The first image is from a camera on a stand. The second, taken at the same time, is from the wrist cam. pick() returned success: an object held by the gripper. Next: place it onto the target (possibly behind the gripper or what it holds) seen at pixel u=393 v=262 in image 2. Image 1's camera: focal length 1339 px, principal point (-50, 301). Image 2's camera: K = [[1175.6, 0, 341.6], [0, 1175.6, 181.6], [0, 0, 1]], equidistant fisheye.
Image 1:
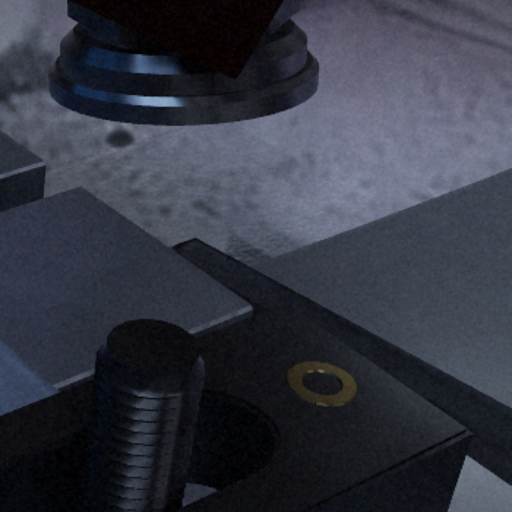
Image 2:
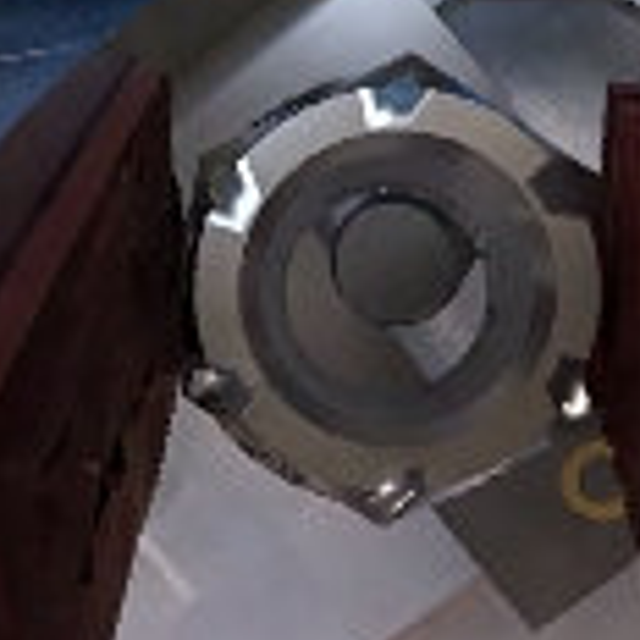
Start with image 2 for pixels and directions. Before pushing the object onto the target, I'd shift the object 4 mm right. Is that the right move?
No. That move goes the wrong way. Swing the object's back end 9° left and 6° down in the image, pivoting on its leading end. Shift the object 4 mm left. Then slide it straight on.
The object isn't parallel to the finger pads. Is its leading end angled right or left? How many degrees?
0°
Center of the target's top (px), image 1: (153, 345)
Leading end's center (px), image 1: (181, 83)
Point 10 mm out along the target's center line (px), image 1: (161, 284)
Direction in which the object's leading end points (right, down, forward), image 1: [0.06, 0.90, 0.43]
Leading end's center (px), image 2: (386, 291)
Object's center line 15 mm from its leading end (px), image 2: (392, 290)
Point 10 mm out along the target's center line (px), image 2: (380, 270)
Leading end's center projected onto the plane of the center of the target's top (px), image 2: (429, 256)
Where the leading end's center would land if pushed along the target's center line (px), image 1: (147, 328)
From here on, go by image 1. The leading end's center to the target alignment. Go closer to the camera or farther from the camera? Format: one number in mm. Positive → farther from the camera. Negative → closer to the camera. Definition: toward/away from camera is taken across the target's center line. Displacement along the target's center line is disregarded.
-4
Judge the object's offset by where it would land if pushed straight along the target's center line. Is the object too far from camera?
Yes
